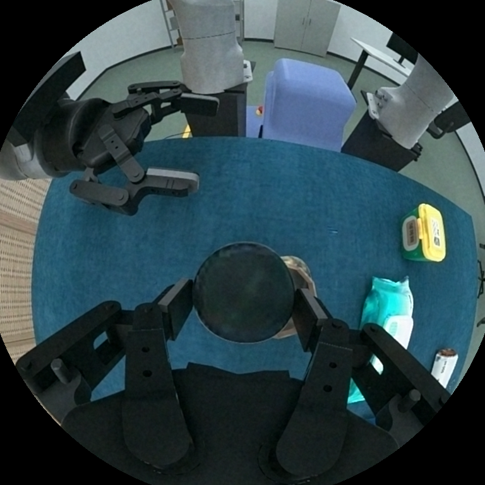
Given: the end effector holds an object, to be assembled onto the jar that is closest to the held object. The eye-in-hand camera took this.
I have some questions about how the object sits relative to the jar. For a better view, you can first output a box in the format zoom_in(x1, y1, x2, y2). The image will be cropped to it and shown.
zoom_in(60, 190, 340, 470)
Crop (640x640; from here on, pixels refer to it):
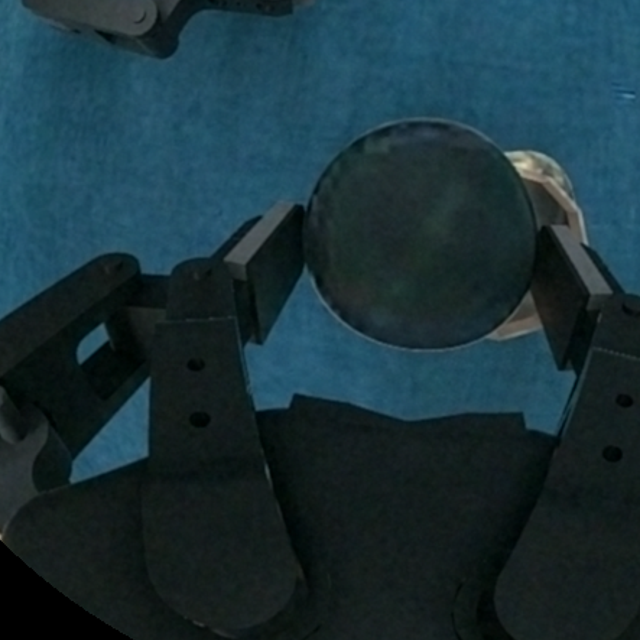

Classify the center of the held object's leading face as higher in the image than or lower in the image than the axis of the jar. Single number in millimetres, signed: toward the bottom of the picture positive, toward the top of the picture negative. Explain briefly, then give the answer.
Leading end at (423, 232), jar at (505, 255)
Gap along the axis ≈ 15.5 mm
Pushed straight on, it lands at (423, 228)
Its miss has a component of 28.9 px toward the top of the picture
Scale that way ≈ 2.95 px/mm
Offset = 28.9 / 2.95 = 9.8 mm
Answer: -9.8

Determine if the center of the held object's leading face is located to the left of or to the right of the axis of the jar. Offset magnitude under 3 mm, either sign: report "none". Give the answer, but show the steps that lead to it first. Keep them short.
Leading end at (423, 232), jar at (505, 255)
Gap along the axis ≈ 15.5 mm
Pushed straight on, it lands at (423, 228)
Its miss has a component of 82.4 px to the left
Scale that way ≈ 2.99 px/mm
Offset = 82.4 / 2.99 = 27.6 mm
Answer: left

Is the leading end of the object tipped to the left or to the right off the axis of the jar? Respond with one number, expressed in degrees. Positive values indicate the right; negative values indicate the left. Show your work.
Leading end at (423, 232)
10 mm back along its center line: (423, 245)
If it were straight, that would be at (424, 235)
The difference has a component of 1.0 px to the left
At about 3.72 px/mm, that's 1.0 / 3.72 = 0.3 mm
Its tail end leans asin(0.3 / 10) = 2° that way, so its leading end points to the right
Answer: 2

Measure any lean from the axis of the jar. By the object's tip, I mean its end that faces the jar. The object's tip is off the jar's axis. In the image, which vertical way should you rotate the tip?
Down

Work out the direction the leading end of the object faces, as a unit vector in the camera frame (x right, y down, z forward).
[0.03, -0.09, 1.00]

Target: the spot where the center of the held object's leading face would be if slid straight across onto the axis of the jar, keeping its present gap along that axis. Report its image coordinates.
(515, 262)

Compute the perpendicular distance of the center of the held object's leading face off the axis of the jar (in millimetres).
29.2
